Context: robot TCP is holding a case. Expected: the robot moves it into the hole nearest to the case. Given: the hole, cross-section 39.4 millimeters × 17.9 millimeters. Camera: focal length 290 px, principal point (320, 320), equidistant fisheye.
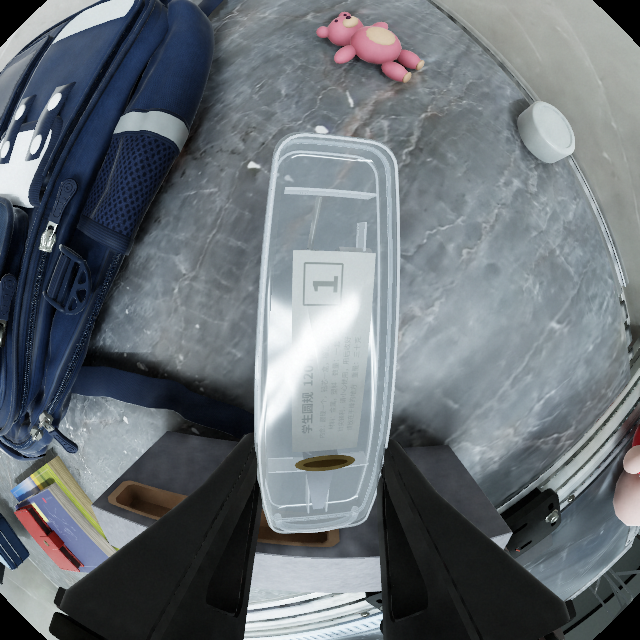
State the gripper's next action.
Swing the case's tail end 9 deg away from the camera, pivoting on its leading end. Roll it 11 deg clockwise, as seen from its tail end. Move the case 14.2 mm left and 1.9 mm away from the camera. Then slide it straight in.
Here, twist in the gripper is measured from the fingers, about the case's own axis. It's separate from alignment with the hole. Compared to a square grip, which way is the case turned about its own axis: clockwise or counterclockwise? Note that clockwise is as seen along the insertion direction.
Counterclockwise
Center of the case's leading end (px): (316, 529)
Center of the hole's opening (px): (284, 526)
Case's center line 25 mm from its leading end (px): (318, 496)
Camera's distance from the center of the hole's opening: 14.0 cm
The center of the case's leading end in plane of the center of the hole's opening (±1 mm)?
Yes
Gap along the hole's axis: 0.5 mm
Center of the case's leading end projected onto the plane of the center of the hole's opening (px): (316, 530)
